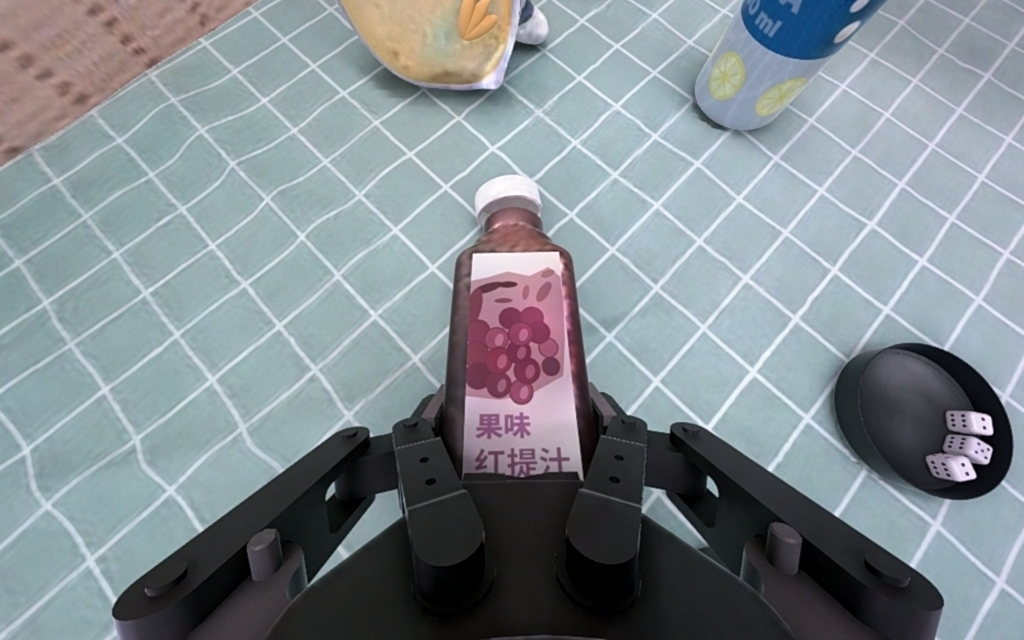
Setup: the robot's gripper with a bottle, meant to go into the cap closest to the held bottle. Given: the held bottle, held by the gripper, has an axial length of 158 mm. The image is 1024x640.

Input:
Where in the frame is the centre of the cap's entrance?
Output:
(509, 215)
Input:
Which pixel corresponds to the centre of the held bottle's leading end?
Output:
(513, 229)
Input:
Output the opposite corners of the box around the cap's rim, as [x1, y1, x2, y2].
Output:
[480, 197, 538, 231]
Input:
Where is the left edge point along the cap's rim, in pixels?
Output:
(480, 221)
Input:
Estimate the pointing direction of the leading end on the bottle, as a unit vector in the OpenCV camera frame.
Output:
[-0.02, -0.89, 0.46]
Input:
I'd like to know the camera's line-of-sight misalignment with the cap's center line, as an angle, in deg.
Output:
58.3°
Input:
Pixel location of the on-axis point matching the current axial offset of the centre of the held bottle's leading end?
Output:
(512, 232)
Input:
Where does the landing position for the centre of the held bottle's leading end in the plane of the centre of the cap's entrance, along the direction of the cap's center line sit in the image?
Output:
(510, 213)
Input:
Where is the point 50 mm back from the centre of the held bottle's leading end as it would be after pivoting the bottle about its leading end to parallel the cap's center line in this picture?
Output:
(527, 309)
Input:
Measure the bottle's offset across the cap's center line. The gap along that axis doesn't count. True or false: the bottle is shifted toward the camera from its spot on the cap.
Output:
True
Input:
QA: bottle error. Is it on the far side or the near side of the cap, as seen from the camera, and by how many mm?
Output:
Near side, 3 mm
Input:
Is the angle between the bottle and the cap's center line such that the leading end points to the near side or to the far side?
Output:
Far side
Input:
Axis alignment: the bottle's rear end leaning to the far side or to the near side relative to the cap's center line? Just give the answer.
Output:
Near side
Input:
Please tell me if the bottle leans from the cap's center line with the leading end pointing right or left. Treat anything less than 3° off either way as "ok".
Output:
Right
